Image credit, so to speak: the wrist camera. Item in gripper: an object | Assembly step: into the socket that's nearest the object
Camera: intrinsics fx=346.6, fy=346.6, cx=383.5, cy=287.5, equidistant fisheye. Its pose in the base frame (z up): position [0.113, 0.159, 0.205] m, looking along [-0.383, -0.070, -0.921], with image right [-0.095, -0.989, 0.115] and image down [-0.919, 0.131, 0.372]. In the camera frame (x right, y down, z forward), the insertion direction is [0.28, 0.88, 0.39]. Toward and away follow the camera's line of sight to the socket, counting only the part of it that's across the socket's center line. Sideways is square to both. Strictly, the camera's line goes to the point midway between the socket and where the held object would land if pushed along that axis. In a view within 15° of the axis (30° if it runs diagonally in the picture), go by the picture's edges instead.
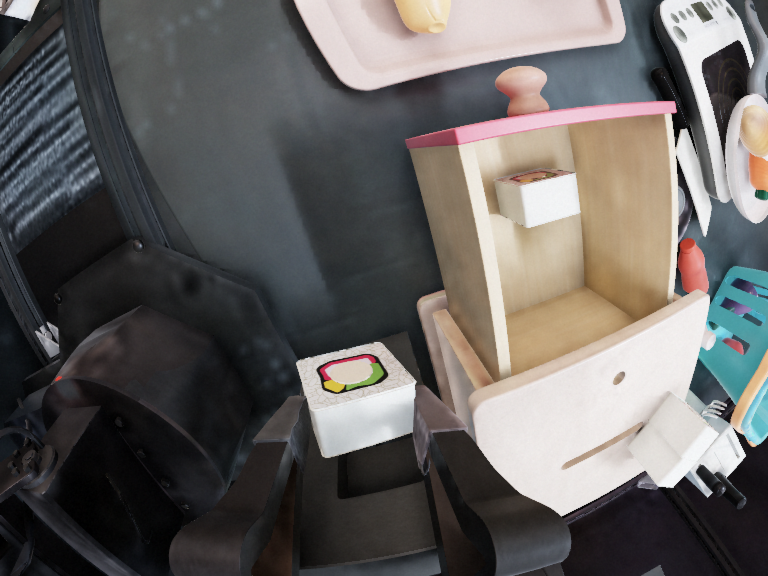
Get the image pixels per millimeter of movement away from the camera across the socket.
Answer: 1.6
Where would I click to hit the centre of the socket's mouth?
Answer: [377, 457]
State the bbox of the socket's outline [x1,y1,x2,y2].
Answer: [337, 418, 426, 500]
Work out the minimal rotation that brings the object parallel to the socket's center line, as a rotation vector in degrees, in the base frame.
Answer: [1, -5, 12]
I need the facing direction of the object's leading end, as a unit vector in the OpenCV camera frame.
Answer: [0.08, 0.95, 0.30]
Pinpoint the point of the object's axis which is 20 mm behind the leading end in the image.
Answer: [351, 375]
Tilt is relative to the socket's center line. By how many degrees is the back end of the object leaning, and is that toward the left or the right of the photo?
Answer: 13°, toward the right.
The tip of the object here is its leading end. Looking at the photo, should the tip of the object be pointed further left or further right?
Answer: It should be pointed further right.
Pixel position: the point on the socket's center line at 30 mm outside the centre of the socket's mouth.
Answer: [355, 413]
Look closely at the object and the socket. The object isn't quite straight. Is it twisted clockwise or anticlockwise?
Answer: anticlockwise
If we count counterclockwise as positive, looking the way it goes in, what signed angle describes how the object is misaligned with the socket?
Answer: 17°
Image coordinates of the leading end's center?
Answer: [357, 417]
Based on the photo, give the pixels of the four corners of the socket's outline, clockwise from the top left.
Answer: [337, 437], [412, 418], [426, 480], [337, 500]
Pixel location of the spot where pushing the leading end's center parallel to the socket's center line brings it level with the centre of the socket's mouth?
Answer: [377, 457]
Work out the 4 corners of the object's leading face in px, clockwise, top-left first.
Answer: [304, 403], [384, 383], [420, 430], [323, 460]
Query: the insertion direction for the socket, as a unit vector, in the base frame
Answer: [-0.98, -0.19, 0.00]
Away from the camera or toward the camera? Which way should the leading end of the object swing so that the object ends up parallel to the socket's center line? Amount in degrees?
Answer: Away, 2°
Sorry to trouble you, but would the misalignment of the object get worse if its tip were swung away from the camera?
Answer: No
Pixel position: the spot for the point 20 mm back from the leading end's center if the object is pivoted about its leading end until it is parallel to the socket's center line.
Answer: [340, 380]
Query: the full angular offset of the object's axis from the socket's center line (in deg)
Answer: 13°
